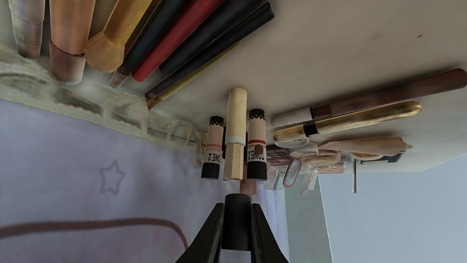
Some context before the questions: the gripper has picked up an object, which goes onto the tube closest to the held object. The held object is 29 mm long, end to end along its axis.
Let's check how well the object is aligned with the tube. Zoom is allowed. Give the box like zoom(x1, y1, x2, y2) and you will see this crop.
zoom(190, 160, 290, 260)
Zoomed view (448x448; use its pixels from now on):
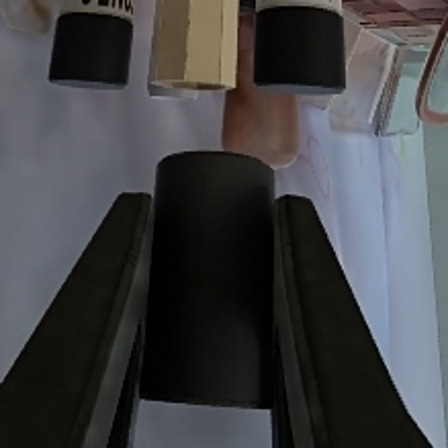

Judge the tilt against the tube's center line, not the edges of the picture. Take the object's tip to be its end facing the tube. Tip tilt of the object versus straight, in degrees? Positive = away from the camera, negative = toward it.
+14°

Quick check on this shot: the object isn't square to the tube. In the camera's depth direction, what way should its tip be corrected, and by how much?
Toward the camera, 14°

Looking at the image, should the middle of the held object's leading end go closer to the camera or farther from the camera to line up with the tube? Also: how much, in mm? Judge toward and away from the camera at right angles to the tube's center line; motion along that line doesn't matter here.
Unclear from this view: somewhere between 5 mm closer and 8 mm farther. A closer look or another angle would help.

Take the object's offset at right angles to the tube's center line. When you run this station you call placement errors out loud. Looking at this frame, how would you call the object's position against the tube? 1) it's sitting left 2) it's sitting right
2

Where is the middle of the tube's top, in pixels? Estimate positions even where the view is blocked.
[192, 85]

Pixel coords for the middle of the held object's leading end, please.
[215, 166]

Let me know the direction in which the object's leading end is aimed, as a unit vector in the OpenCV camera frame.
[0.06, -0.78, 0.62]

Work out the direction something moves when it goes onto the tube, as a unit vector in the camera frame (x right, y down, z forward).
[0.06, -0.91, 0.41]

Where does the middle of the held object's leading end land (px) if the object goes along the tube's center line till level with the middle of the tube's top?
[219, 87]
